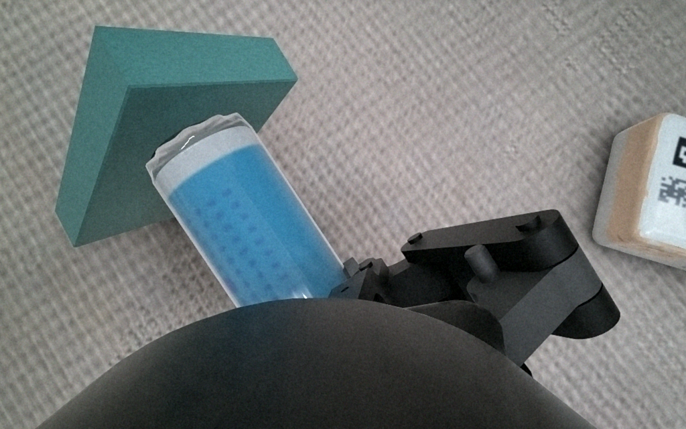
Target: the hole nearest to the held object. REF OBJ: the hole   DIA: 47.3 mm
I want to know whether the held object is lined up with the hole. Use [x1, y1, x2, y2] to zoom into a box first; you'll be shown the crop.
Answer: [0, 0, 420, 420]
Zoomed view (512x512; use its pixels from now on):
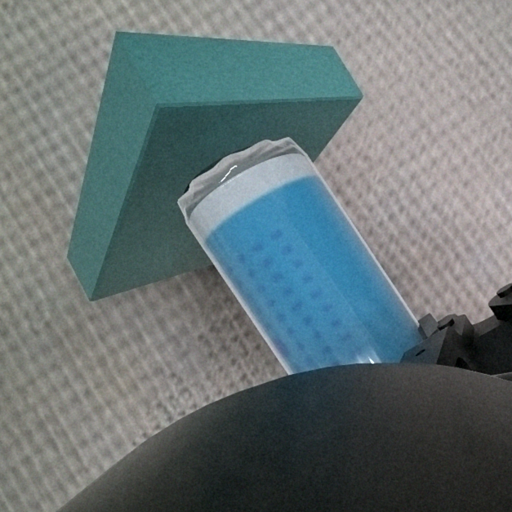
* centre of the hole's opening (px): (243, 179)
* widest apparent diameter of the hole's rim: 124 px
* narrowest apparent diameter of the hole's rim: 53 px
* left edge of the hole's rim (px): (186, 207)
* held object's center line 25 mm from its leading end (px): (279, 235)
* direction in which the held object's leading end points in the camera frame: [-0.55, -0.84, -0.04]
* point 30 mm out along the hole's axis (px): (281, 244)
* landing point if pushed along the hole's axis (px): (226, 152)
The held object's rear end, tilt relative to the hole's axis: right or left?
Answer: right
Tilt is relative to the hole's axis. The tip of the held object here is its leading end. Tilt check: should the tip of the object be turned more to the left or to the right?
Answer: right
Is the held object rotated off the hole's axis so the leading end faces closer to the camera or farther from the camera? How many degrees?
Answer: 8° closer
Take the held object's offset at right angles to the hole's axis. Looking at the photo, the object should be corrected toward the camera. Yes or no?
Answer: No
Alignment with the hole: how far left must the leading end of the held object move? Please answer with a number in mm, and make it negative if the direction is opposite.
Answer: -0.4
